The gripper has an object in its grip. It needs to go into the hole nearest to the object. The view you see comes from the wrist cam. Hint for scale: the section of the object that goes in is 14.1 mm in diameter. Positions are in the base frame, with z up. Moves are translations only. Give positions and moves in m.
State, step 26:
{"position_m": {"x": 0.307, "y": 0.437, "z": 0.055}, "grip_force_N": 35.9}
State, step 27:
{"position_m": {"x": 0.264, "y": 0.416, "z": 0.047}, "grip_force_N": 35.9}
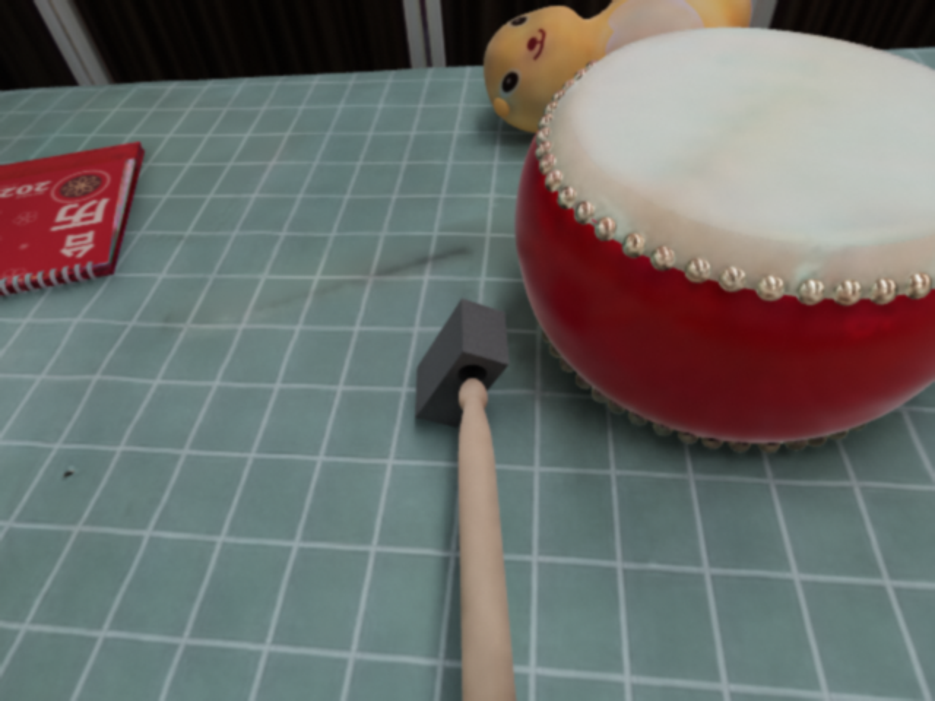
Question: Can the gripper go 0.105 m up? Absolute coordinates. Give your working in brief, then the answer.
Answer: Now at {"x": 0.264, "y": 0.416, "z": 0.047}
Move by {"x": 0.000, "y": 0.000, "z": 0.105}
x: 0.264 + 0.000 = 0.264
y: 0.416 + 0.000 = 0.416
z: 0.047 + 0.105 = 0.152
So: {"x": 0.264, "y": 0.416, "z": 0.152}
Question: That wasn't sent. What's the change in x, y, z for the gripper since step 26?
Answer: {"x": -0.043, "y": -0.021, "z": -0.008}
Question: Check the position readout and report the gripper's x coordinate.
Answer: 0.264
